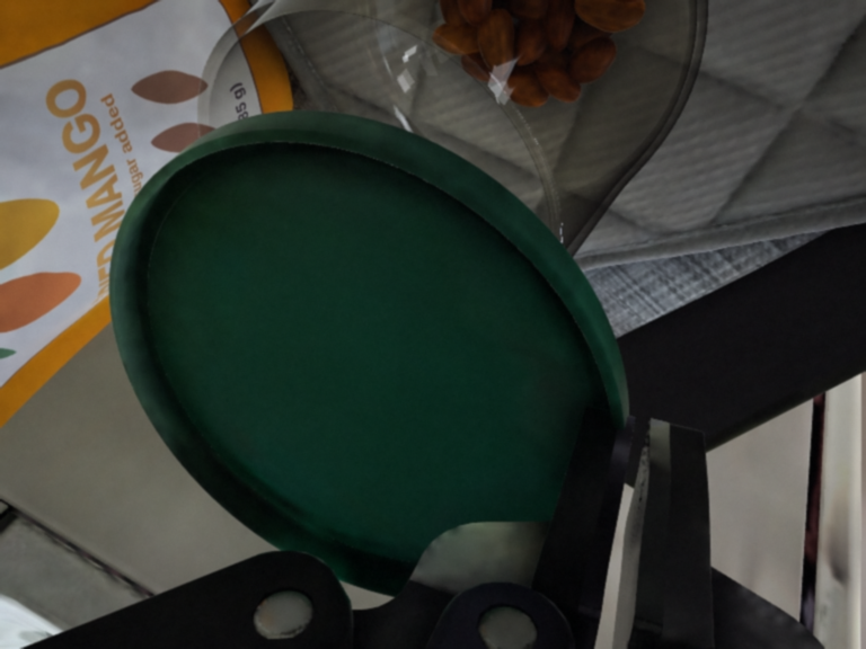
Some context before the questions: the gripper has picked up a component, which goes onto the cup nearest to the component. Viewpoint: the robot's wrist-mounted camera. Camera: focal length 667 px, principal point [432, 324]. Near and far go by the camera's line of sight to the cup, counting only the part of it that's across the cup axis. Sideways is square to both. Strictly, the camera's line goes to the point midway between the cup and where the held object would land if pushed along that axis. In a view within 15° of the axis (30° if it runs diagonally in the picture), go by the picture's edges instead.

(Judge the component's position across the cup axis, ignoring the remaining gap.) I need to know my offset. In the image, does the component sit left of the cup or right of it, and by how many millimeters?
Right of it, 16 mm

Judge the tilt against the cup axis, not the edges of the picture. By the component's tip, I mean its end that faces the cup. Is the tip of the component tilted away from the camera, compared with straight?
Yes

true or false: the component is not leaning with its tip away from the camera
false

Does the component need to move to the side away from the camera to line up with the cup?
No

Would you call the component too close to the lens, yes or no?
No
